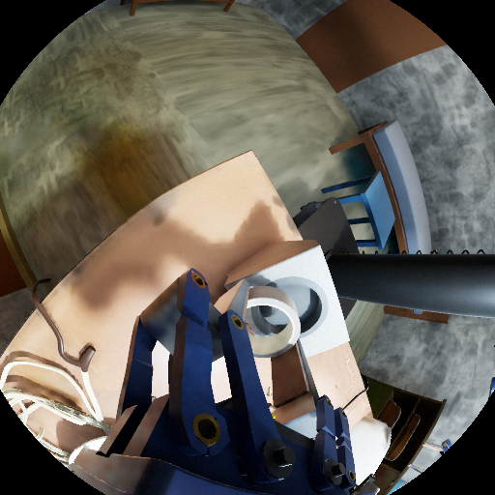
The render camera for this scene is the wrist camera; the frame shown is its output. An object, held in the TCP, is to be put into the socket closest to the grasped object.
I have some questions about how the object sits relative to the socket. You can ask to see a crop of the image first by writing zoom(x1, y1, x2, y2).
zoom(190, 220, 370, 400)
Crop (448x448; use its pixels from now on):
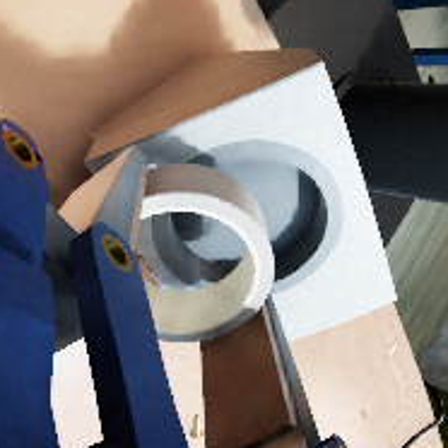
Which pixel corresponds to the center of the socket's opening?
(249, 228)
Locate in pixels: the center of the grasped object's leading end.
(182, 238)
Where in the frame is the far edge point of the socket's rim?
(249, 287)
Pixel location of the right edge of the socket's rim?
(327, 220)
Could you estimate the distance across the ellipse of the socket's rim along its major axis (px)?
160
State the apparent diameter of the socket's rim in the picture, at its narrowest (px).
130
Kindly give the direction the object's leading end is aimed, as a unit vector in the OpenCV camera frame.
[0.10, -0.18, 0.98]
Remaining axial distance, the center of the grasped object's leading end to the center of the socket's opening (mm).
7 mm
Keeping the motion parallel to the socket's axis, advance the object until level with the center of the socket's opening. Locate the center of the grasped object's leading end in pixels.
(183, 224)
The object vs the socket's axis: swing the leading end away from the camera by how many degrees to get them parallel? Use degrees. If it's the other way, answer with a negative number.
-5
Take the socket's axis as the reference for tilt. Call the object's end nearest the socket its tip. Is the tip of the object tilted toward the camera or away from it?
away
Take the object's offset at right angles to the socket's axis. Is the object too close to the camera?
Yes.
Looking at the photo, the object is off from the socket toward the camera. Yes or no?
Yes
